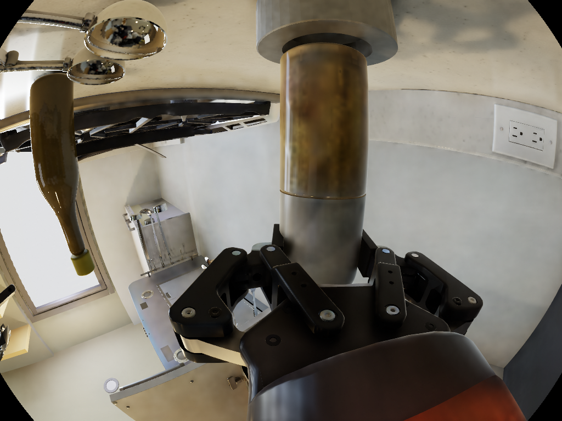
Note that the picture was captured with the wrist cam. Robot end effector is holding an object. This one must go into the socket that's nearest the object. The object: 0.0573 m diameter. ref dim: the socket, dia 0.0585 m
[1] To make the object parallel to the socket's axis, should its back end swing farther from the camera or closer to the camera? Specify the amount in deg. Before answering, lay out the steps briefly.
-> If it were straight, the object would be seen about 71° from end-on
It's seen about 66° from end-on
Its back end leans 71 - 66 = 5° closer to the camera, so its leading end points farther from the camera
Answer: farther, 5°
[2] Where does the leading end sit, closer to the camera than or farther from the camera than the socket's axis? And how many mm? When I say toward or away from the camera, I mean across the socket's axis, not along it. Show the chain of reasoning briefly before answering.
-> Leading end at (323, 60), socket at (327, 50)
Gap along the axis ≈ 5.6 mm
Pushed straight in, it lands at (323, 53)
Its miss has a component of 2.5 px farther from the camera
Scale that way ≈ 0.5 px/mm
Offset = 2.5 / 0.5 = 5.0 mm
Answer: farther, 5.0 mm
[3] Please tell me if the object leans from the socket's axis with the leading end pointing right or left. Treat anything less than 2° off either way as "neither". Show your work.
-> Leading end at (323, 60)
50 mm back along its center line: (324, 131)
If it were straight, that would be at (325, 131)
The difference has a component of 0.9 px left
At about 1.52 px/mm, that's 0.9 / 1.52 = 0.6 mm
Its back end leans asin(0.6 / 50) = 1° that way, so its leading end points right
Answer: neither
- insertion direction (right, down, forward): [-0.03, -0.94, -0.34]
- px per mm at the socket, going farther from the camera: 0.5
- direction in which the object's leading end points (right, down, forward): [0.00, -0.97, -0.25]
